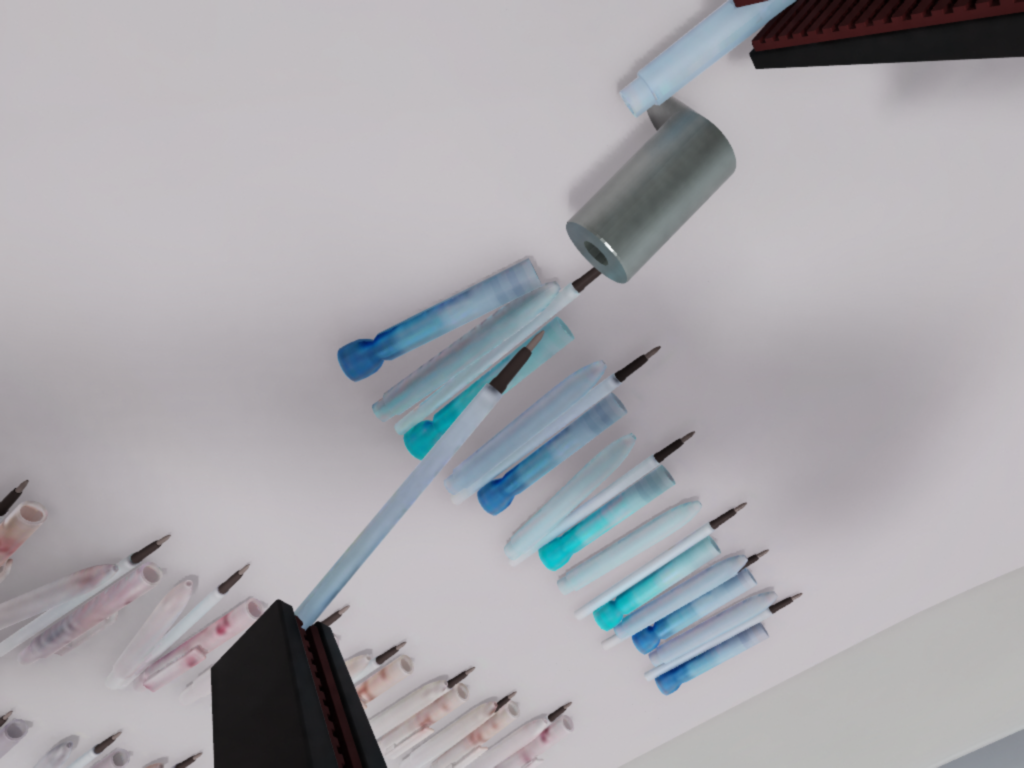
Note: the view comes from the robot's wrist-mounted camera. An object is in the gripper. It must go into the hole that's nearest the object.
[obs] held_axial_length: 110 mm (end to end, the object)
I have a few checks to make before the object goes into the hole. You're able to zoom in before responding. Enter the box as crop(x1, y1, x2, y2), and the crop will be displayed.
crop(430, 160, 690, 420)
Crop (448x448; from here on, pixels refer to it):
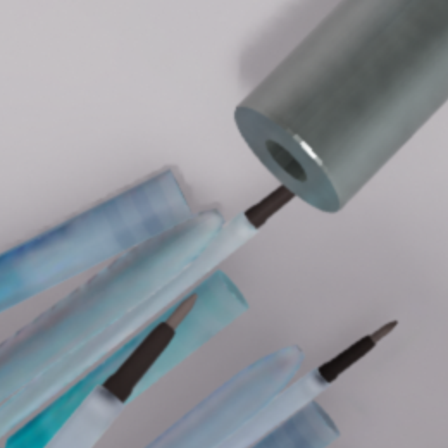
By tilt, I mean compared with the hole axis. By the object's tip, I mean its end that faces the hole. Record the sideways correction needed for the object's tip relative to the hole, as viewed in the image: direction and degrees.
Right, 4.3°
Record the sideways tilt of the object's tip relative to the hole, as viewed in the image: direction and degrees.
Left, 4.3°
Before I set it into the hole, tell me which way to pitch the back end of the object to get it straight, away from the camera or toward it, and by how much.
Away from the camera by 6.2°
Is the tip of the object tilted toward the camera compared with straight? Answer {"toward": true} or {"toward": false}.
{"toward": false}
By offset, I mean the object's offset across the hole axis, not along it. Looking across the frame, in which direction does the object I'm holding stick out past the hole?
To the right.
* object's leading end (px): (196, 293)
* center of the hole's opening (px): (286, 161)
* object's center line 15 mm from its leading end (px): (135, 366)
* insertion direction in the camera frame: [0.70, -0.71, 0.05]
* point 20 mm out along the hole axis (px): (198, 250)
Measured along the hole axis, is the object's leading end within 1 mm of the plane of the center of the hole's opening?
no
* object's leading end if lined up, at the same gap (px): (175, 273)
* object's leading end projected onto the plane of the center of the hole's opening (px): (307, 180)
